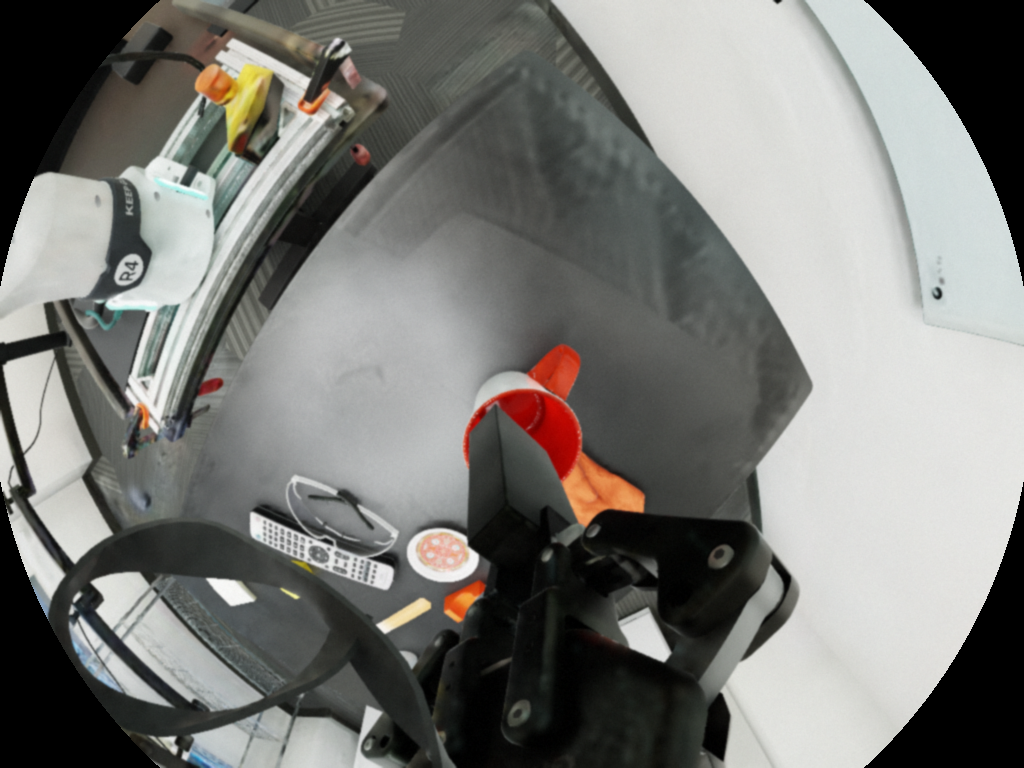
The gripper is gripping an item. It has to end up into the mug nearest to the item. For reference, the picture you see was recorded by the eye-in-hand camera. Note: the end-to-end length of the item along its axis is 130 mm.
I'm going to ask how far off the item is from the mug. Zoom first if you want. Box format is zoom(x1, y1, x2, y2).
zoom(370, 280, 680, 590)
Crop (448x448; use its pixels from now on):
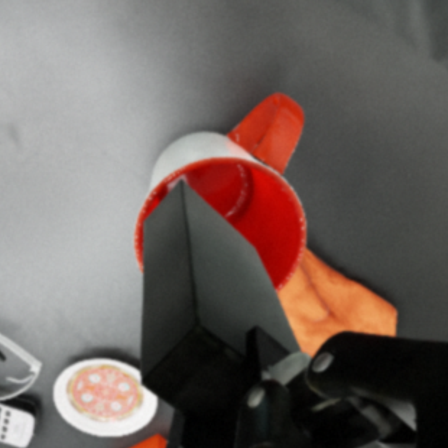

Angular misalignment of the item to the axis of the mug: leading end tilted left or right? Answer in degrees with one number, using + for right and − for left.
0

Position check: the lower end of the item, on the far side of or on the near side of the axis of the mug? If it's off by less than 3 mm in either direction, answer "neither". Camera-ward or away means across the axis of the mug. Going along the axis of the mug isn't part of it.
near side

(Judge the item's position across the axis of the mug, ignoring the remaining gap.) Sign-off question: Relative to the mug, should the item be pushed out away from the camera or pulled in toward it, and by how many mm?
Out away from the camera, 9.1 mm

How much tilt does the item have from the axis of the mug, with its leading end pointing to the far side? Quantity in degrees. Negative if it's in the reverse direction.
0

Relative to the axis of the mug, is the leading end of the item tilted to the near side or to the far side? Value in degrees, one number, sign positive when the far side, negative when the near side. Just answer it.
0

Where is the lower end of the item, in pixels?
(200, 233)

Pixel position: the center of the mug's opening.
(222, 242)

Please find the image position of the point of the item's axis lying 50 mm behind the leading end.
(210, 278)

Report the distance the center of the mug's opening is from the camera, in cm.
26.8 cm

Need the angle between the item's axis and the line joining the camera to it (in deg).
23 degrees

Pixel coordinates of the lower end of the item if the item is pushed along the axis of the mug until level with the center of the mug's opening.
(199, 231)

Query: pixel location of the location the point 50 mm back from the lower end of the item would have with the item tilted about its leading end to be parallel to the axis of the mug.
(209, 278)
